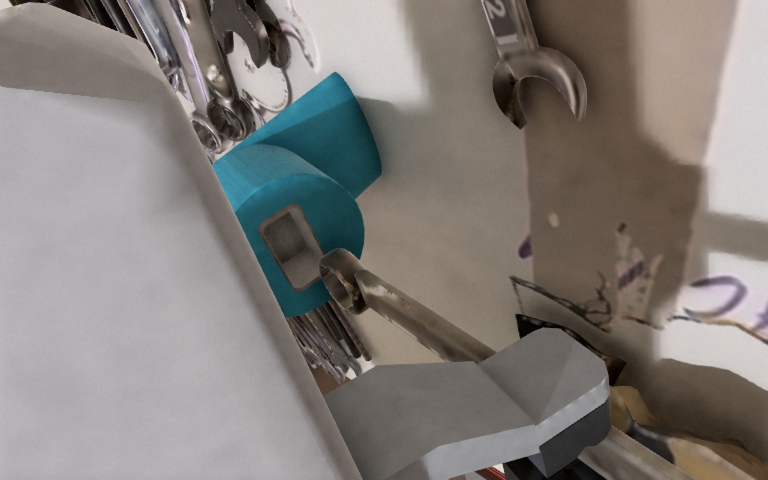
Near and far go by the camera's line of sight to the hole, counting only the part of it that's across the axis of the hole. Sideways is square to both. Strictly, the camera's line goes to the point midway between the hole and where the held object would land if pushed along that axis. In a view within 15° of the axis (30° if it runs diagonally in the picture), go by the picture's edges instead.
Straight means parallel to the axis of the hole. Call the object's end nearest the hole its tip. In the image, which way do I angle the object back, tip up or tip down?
Tip up

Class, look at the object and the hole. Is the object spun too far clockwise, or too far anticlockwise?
clockwise

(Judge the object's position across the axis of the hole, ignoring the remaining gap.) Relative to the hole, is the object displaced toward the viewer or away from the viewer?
Away from the viewer
